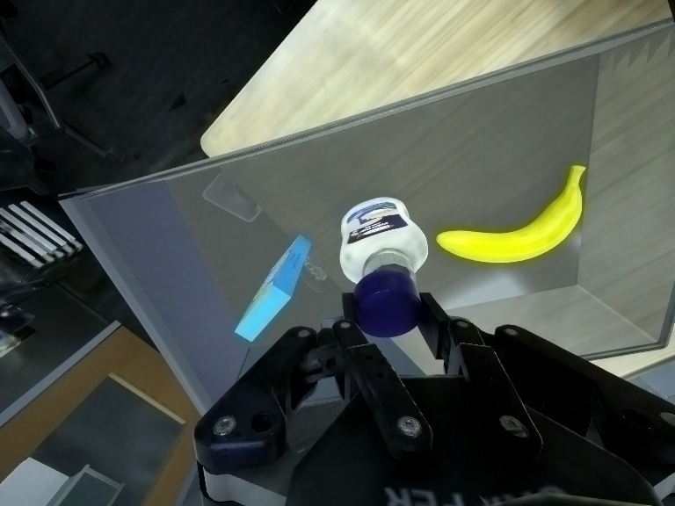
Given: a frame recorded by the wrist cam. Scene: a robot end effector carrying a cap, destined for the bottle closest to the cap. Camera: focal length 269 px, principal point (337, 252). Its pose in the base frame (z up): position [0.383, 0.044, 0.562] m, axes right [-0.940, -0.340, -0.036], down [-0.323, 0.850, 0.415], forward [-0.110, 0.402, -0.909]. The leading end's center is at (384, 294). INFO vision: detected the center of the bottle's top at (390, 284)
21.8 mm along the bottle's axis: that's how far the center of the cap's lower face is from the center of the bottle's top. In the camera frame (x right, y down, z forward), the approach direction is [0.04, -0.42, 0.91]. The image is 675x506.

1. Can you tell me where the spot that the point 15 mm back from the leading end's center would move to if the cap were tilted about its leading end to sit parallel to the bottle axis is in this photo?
(387, 309)
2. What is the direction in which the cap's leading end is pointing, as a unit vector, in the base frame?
[0.11, -0.16, -0.98]
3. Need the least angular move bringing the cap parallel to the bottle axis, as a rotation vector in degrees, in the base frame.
[9, 6, 0]
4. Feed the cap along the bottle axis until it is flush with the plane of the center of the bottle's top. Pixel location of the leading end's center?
(380, 277)
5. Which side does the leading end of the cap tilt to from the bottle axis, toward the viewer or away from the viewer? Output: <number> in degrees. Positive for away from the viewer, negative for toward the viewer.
-11.4
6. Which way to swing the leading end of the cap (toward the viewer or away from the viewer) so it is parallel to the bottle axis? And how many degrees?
Away, 11.4 degrees
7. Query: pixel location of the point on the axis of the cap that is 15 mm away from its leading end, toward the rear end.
(388, 313)
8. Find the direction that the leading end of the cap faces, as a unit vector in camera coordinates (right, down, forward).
[-0.01, -0.58, 0.81]
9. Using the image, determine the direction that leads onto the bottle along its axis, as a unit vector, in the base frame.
[0.00, 0.00, -1.00]
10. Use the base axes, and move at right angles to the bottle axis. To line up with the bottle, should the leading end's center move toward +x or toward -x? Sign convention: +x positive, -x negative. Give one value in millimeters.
-9
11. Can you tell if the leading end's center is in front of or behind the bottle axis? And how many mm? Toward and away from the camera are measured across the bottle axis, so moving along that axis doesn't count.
In front, 8 mm
